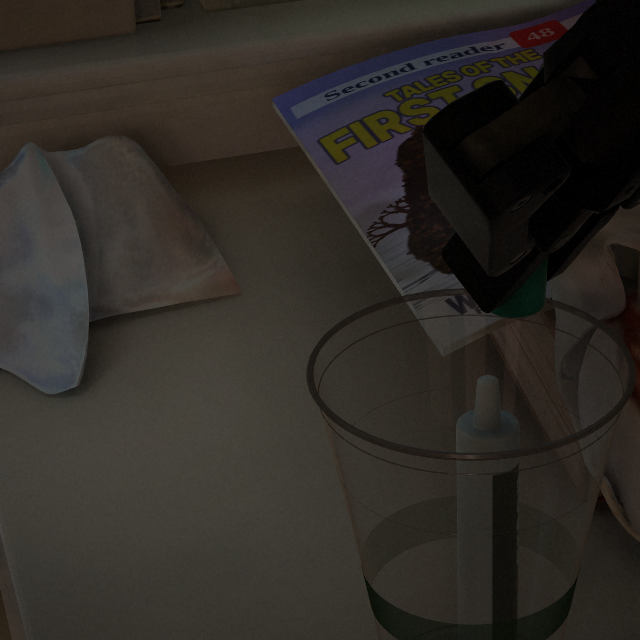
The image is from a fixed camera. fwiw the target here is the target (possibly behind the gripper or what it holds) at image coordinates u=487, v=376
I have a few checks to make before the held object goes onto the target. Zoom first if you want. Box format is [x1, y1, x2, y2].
[430, 260, 590, 420]
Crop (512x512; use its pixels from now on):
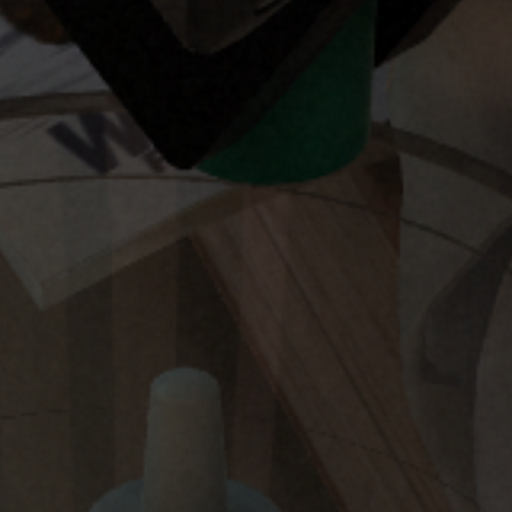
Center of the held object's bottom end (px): (269, 139)
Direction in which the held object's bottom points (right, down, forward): [0.06, 0.88, 0.47]
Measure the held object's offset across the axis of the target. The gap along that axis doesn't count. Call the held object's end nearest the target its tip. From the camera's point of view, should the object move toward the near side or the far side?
Toward the far side.
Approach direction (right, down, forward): [0.04, 0.87, 0.49]
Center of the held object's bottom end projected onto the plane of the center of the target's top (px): (266, 395)
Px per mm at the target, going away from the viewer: 5.9
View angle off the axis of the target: 59 deg
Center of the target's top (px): (185, 372)
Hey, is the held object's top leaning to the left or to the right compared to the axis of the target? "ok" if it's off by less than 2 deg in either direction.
ok
